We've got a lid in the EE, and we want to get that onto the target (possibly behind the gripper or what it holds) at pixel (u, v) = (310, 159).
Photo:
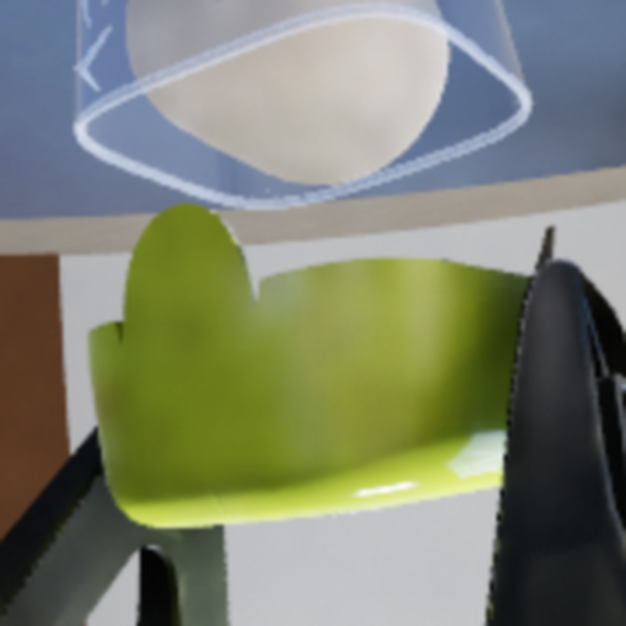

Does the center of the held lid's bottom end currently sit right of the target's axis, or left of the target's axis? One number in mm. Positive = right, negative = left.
-0.2
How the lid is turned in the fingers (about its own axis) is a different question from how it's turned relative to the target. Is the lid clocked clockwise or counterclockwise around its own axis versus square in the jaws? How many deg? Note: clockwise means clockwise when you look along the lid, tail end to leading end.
counterclockwise, 7°
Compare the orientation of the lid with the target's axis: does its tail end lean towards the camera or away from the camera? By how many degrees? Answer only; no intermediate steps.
away, 1°
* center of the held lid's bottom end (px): [319, 239]
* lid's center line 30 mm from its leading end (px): [358, 503]
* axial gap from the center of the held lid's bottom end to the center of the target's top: 9.9 mm
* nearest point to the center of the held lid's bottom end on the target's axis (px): [321, 239]
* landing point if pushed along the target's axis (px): [308, 159]
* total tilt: 1°
